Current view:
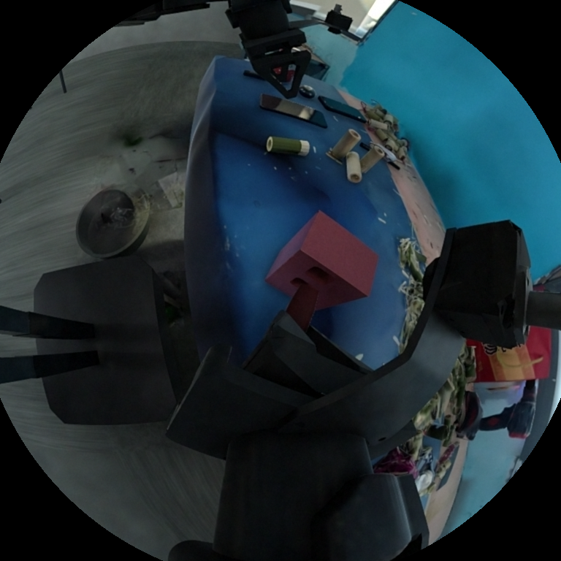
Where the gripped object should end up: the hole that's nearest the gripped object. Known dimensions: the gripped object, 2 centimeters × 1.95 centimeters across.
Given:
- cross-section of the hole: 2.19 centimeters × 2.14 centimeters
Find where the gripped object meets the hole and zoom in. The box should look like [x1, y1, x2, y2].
[260, 240, 360, 340]
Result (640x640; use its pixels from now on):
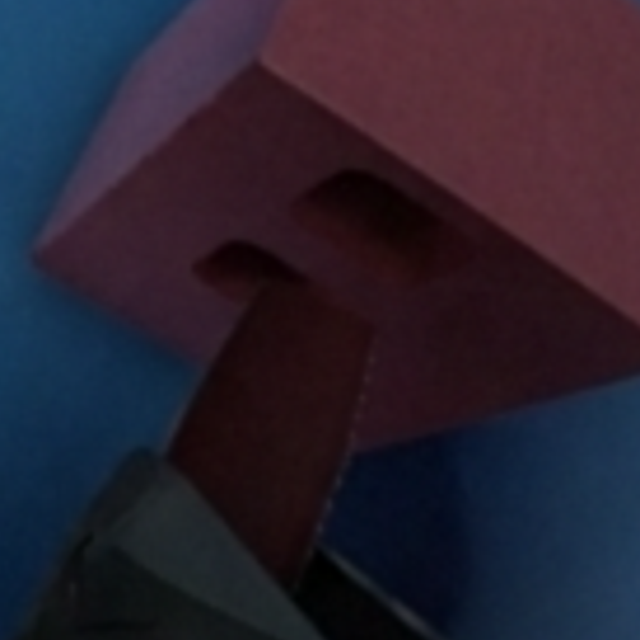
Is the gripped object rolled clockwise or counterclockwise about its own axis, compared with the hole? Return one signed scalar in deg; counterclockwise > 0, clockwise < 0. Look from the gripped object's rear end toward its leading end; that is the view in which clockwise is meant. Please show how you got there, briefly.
Across its leading end, its midline runs from (249, 293) to (367, 348)
Matched to the hole, that would run from (255, 288) to (360, 352)
So it's rolled about 14° counterclockwise
Final answer: 14
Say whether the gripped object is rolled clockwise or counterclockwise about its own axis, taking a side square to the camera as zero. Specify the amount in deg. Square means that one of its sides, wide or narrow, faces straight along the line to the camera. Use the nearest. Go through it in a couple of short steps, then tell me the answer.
Across its leading end, its midline runs from (249, 293) to (367, 348)
Square to the camera, that would run from (248, 295) to (369, 345)
So it's rolled about 6° clockwise
Final answer: 6 degrees clockwise
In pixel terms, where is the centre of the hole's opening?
(382, 231)
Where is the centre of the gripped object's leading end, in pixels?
(308, 320)
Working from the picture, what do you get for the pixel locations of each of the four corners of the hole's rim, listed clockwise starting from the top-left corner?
(276, 210), (355, 159), (494, 254), (404, 293)
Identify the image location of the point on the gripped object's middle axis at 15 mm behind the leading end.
(264, 426)
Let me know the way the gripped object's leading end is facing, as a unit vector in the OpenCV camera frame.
[0.40, -0.83, 0.38]
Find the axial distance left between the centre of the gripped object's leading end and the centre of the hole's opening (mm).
14.8
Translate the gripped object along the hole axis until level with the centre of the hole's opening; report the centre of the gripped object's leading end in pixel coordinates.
(349, 223)
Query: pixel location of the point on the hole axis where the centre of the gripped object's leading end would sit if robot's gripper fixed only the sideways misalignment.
(341, 329)
